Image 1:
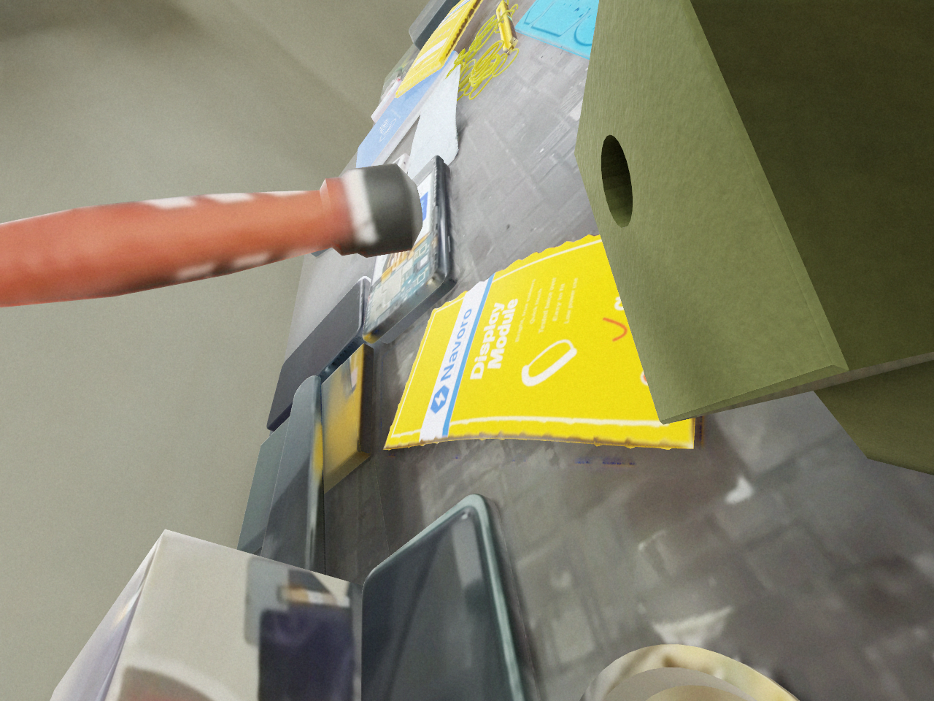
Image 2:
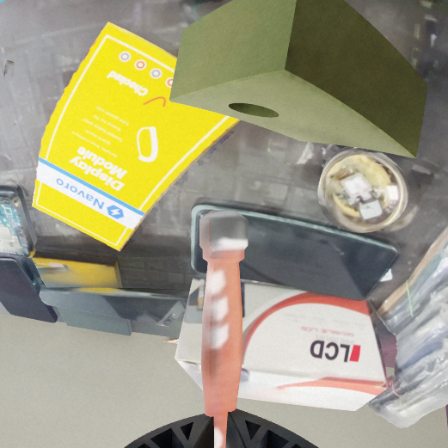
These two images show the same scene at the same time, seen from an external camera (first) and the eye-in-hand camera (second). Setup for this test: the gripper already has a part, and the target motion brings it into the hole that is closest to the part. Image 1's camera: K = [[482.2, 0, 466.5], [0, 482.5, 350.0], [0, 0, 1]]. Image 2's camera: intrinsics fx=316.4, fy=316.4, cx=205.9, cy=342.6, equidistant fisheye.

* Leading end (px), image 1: (418, 205)
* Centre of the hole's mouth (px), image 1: (615, 182)
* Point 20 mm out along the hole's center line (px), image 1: (504, 211)
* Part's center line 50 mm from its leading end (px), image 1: (109, 249)
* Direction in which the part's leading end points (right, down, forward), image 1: [0.96, -0.20, 0.19]
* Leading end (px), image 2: (224, 211)
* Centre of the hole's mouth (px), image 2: (253, 110)
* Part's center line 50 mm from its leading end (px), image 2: (221, 362)
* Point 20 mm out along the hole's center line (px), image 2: (242, 168)
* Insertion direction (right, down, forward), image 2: [0.16, -0.85, -0.49]
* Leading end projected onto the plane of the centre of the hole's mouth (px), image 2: (243, 105)
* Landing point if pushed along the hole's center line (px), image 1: (609, 156)
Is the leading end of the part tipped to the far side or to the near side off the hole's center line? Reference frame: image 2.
Far side
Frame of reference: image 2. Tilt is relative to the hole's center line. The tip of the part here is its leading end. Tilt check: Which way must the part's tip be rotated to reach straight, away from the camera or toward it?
The tip must be rotated 10.9° toward the camera.
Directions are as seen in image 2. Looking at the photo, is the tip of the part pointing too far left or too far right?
It's pointing too far left.
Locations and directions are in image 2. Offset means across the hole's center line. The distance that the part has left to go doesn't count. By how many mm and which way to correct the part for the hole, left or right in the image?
3.2 mm right
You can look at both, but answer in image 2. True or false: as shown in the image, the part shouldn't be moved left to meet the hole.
True
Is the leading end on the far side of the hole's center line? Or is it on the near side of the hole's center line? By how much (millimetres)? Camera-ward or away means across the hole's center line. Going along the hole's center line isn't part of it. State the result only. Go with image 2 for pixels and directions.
Near side, 3.6 mm
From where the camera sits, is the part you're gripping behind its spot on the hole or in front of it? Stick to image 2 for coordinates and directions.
In front
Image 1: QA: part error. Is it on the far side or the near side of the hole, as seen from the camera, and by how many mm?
Far side, 1.4 mm
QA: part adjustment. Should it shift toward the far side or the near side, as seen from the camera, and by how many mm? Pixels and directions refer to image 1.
Near side, 1.4 mm
